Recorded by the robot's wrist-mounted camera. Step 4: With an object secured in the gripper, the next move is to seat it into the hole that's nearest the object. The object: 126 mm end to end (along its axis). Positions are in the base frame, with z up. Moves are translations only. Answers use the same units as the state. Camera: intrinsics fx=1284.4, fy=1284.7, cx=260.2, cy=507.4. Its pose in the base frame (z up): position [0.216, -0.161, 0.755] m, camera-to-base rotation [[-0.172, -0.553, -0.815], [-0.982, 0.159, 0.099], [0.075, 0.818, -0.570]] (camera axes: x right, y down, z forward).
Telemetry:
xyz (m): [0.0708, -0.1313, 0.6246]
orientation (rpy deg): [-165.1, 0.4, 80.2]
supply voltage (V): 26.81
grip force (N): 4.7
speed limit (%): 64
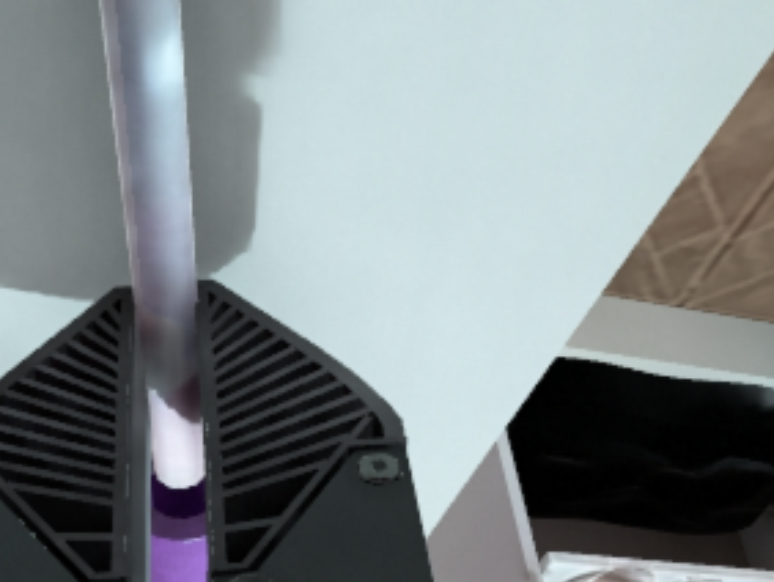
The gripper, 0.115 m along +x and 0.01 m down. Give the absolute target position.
[0.1858, -0.1313, 0.6146]
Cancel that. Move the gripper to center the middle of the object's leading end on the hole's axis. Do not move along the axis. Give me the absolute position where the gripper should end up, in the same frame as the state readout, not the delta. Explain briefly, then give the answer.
Now at [0.0708, -0.1313, 0.6246]
Move by [0.0000, -0.0001, 0.0026]
x: 0.0708 + 0.0000 = 0.0708
y: -0.1313 - 0.0001 = -0.1314
z: 0.6246 + 0.0026 = 0.6272
=> [0.0708, -0.1314, 0.6272]
